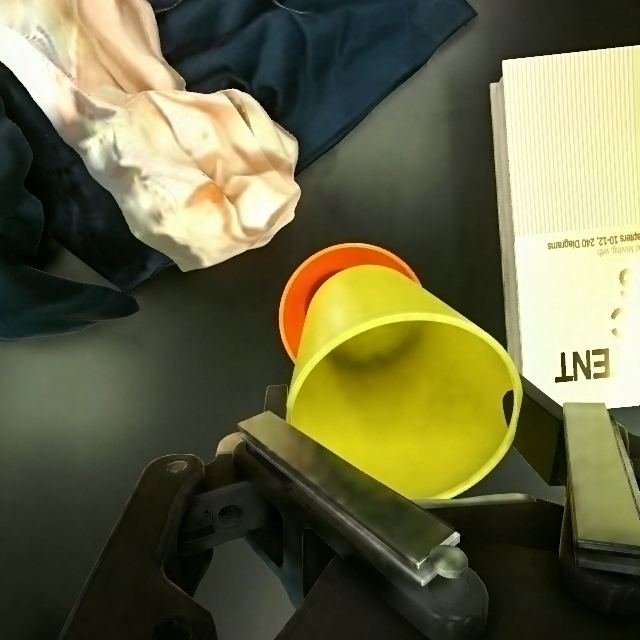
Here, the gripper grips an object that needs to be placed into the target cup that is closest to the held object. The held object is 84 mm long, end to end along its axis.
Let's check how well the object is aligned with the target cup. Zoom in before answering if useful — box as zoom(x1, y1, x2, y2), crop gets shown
zoom(150, 220, 480, 550)
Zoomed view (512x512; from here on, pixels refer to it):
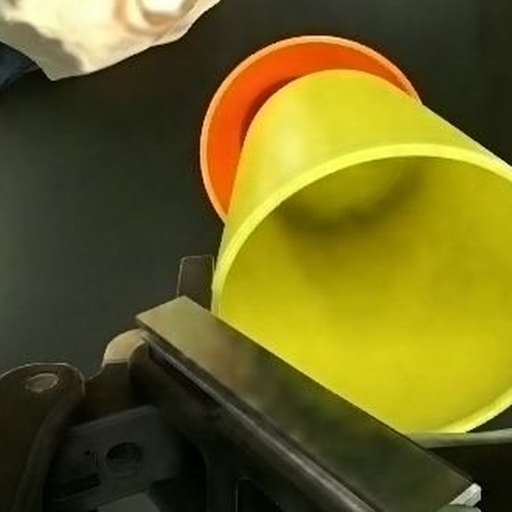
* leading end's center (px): (332, 151)
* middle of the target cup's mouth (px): (316, 152)
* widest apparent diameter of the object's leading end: 166 px
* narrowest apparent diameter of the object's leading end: 148 px
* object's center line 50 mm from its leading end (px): (363, 233)
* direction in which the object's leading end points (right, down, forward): [-0.07, -0.41, 0.91]
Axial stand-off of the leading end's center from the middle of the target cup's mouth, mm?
Hard to tell from nearly end-on: about 0 to 23 mm. A look from the side would help.
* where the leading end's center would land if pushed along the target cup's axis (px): (328, 148)
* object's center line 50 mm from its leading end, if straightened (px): (351, 165)
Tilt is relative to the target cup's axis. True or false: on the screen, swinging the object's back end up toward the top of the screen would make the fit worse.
False
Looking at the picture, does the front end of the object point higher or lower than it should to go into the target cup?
higher
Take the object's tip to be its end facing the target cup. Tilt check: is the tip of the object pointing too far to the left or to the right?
left
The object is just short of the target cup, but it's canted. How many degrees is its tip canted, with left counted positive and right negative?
+4°
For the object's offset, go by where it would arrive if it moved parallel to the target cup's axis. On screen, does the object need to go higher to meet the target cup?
No
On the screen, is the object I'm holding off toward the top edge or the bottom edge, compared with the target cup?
top
